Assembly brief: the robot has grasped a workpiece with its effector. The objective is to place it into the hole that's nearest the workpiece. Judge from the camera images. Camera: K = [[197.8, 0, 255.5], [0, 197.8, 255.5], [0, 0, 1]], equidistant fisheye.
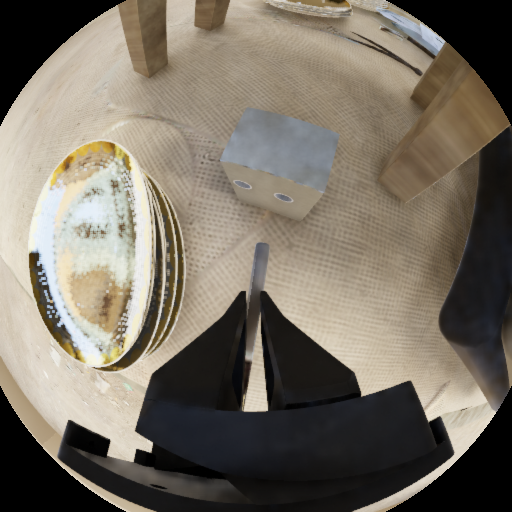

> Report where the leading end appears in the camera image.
(263, 243)

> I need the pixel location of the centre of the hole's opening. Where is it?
(283, 197)

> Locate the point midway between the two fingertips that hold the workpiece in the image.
(253, 298)

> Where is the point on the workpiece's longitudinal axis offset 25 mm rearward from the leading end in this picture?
(257, 283)

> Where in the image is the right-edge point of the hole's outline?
(291, 200)

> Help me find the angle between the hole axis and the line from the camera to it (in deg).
71°

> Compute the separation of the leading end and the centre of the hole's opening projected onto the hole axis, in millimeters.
34.2 mm

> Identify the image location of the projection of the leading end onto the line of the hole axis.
(266, 245)

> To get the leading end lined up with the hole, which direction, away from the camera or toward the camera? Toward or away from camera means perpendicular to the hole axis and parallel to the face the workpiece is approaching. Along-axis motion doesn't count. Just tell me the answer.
Away

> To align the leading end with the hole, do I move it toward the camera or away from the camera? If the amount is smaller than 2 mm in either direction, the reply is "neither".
Away

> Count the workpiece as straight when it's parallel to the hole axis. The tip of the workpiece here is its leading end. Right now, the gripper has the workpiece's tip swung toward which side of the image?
Left

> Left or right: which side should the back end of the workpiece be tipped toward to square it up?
Left

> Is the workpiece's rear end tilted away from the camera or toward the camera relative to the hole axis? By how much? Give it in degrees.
Toward, 6°

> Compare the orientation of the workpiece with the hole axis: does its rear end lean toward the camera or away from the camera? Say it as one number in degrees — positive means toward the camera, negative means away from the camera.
6

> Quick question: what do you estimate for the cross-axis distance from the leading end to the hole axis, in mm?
7.8 mm
